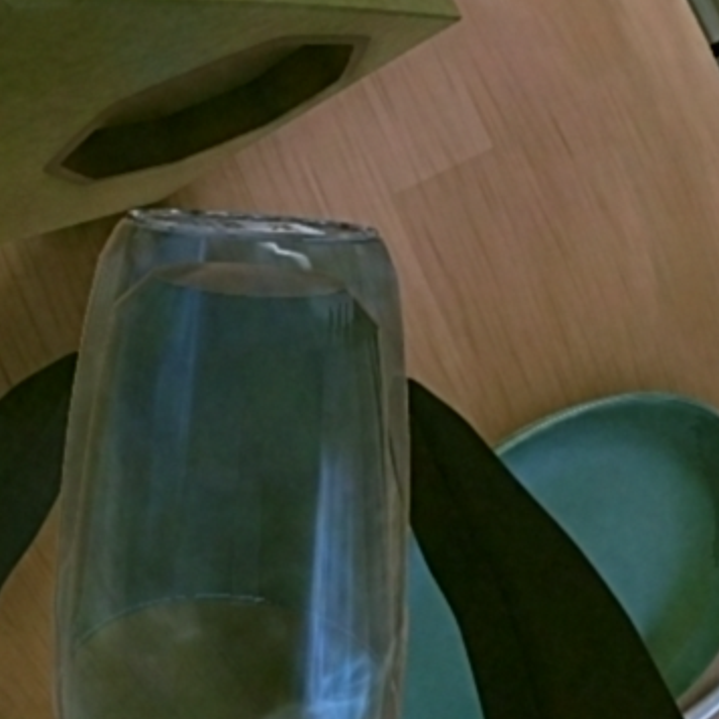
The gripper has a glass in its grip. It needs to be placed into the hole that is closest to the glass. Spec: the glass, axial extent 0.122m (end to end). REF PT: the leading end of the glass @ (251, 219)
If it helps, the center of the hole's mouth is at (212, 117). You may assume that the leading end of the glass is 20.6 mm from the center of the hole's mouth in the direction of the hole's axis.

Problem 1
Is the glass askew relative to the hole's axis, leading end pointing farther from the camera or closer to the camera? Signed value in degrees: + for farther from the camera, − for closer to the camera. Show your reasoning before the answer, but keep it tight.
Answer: If it were straight, the glass would be seen about 87° from end-on
It's seen about 94° from end-on
Its tail end leans 94 - 87 = 7° farther from the camera, so its leading end points closer to the camera
=> -7
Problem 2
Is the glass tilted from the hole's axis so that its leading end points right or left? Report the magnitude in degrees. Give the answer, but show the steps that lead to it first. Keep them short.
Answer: Leading end at (251, 219)
50 mm back along its center line: (237, 463)
If it were straight, that would be at (354, 455)
The difference has a component of 112.3 px left
At about 5.07 px/mm, that's 112.3 / 5.07 = 22.1 mm
Its tail end leans asin(22.1 / 50) = 26° that way, so its leading end points right
=> right, 26°
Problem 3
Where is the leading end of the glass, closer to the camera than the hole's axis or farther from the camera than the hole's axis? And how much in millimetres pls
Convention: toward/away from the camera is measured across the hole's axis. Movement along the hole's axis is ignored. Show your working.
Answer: Leading end at (251, 219), hole at (212, 117)
Gap along the axis ≈ 20.6 mm
Pushed straight in, it lands at (210, 118)
Its miss has a component of 0.7 px farther from the camera
Scale that way ≈ 1.2 px/mm
Offset = 0.7 / 1.2 = 0.6 mm
=> farther, 0.6 mm
